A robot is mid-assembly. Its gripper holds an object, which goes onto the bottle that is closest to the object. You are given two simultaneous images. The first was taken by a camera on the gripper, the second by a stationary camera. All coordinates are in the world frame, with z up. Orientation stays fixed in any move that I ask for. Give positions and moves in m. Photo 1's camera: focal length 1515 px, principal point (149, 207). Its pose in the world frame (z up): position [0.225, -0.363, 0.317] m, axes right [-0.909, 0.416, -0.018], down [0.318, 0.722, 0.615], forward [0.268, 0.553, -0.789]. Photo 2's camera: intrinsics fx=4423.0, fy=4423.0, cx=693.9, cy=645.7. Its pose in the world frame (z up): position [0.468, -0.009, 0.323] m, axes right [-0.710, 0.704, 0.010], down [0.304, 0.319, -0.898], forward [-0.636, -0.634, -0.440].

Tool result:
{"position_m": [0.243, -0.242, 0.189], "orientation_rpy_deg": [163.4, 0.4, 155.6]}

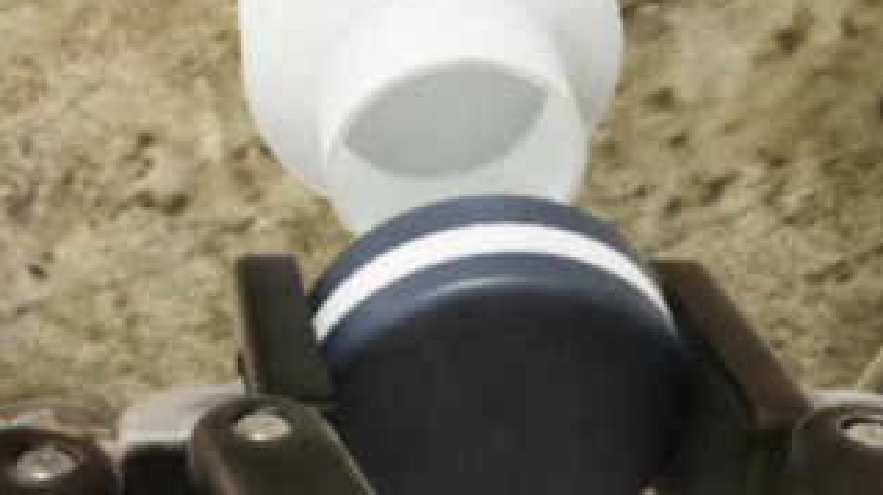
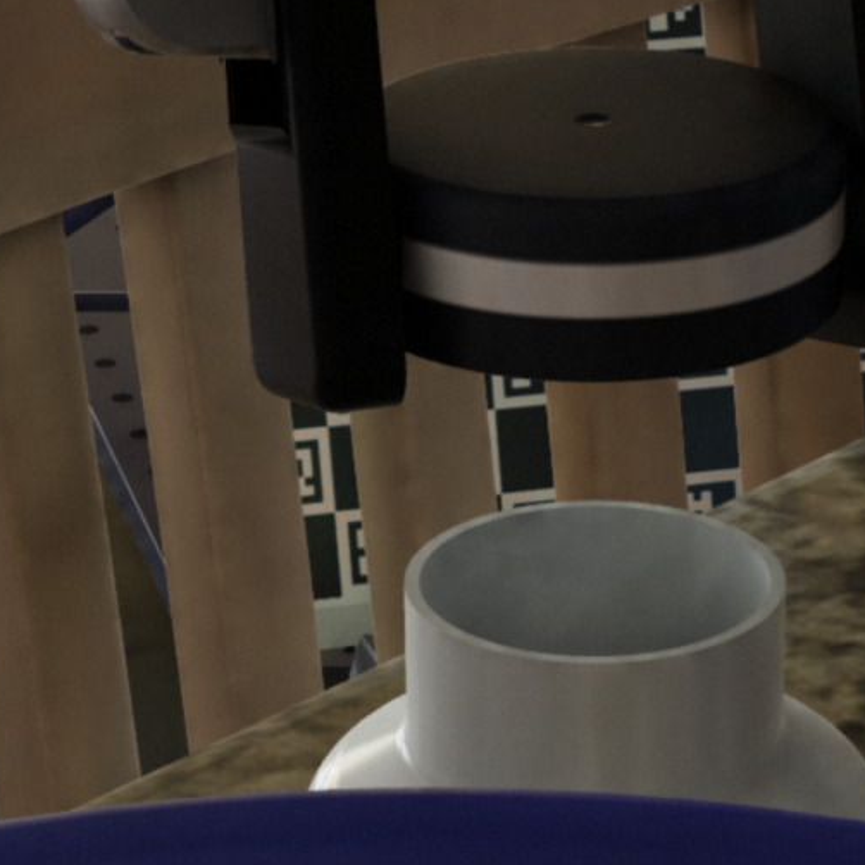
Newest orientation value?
[163.4, 0.4, 155.6]
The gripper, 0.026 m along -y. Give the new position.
[0.243, -0.268, 0.189]
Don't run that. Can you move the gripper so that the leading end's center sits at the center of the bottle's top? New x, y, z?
[0.241, -0.244, 0.162]
